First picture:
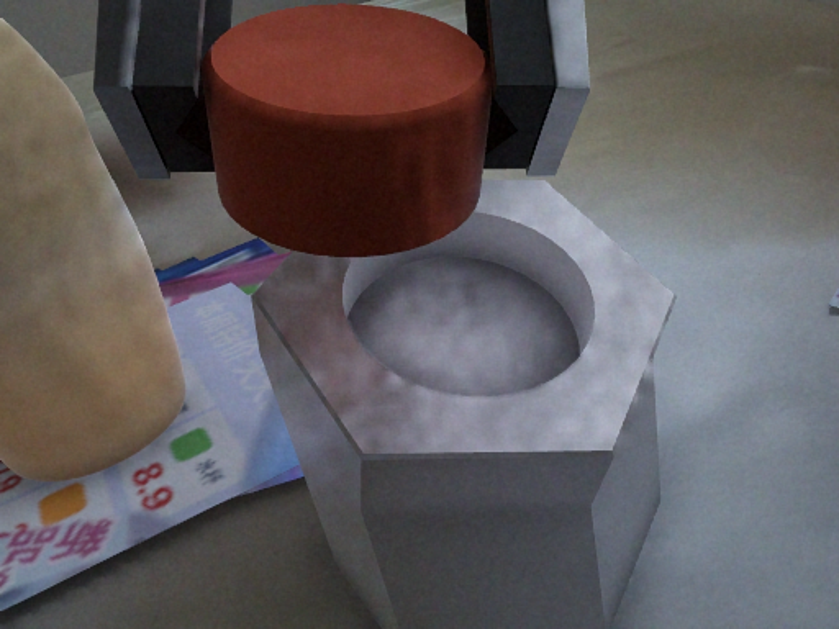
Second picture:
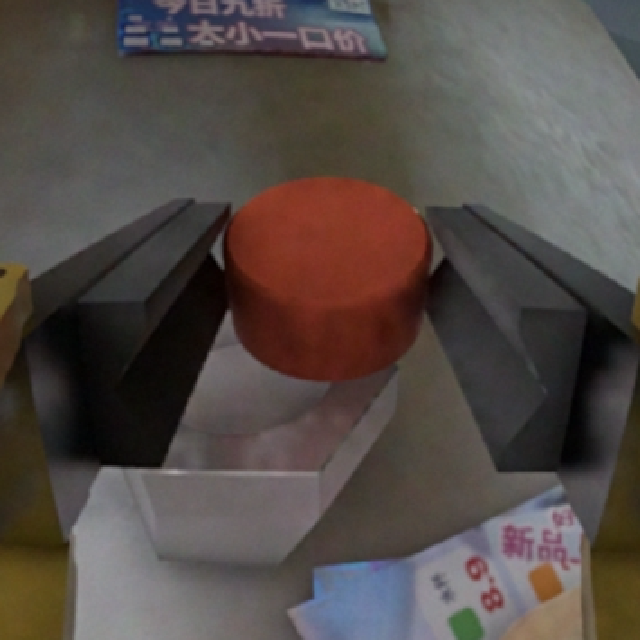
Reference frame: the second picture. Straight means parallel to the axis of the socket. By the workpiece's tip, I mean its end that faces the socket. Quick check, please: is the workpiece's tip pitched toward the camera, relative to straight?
No
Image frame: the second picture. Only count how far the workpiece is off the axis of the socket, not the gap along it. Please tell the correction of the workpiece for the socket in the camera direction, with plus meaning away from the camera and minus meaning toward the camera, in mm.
+7 mm
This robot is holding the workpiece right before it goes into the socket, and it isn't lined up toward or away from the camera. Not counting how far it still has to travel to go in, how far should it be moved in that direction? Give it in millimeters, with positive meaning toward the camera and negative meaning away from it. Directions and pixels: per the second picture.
-7 mm
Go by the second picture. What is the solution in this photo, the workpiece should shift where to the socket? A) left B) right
A
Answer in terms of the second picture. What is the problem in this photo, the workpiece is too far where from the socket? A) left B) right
B
